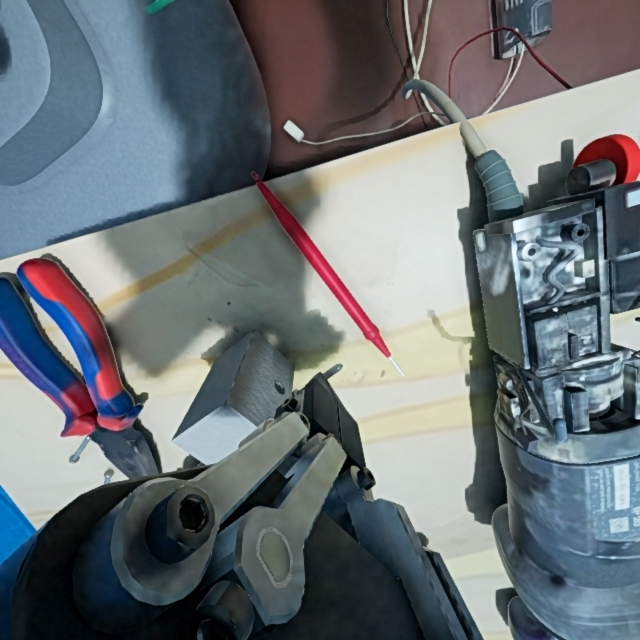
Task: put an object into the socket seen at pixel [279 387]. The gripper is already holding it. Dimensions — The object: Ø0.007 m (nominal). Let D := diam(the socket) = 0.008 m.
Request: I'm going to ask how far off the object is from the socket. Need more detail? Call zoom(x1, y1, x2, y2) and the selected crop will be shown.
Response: zoom(250, 360, 360, 470)
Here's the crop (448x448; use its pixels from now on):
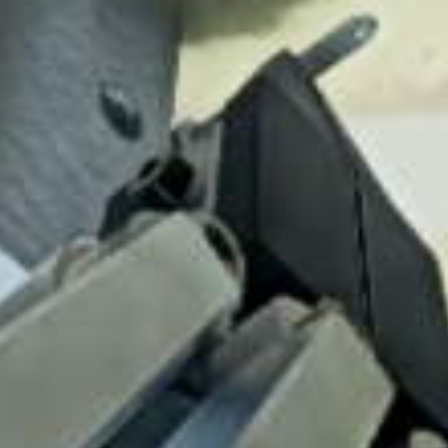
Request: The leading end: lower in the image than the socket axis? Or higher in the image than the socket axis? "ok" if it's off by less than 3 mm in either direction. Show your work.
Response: Leading end at (183, 153), socket at (121, 113)
Gap along the axis ≈ 8.4 mm
Pushed straight in, it lands at (134, 185)
Its miss has a component of 67.3 px down in the image
Scale that way ≈ 7.62 px/mm
Offset = 67.3 / 7.62 = 8.8 mm
Answer: Lower
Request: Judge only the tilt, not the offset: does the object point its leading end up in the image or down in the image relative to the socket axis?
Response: Down
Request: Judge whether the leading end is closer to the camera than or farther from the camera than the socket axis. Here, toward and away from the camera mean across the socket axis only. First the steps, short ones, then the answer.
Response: Leading end at (183, 153), socket at (121, 113)
Gap along the axis ≈ 8.4 mm
Pushed straight in, it lands at (134, 185)
Its miss has a component of 26.5 px closer to the camera
Scale that way ≈ 3.92 px/mm
Offset = 26.5 / 3.92 = 6.8 mm
Answer: Closer
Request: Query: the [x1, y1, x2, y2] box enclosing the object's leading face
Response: [164, 129, 202, 178]
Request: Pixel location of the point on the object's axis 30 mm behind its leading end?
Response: (361, 28)
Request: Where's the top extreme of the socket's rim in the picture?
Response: (105, 87)
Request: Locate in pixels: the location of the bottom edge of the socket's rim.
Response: (137, 139)
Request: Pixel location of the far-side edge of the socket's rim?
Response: (134, 105)
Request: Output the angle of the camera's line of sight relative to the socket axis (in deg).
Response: 60 degrees
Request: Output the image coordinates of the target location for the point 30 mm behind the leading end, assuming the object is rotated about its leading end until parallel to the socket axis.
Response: (371, 31)
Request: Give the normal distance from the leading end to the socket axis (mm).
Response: 11.1 mm
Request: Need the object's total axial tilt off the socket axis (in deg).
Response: 5 degrees
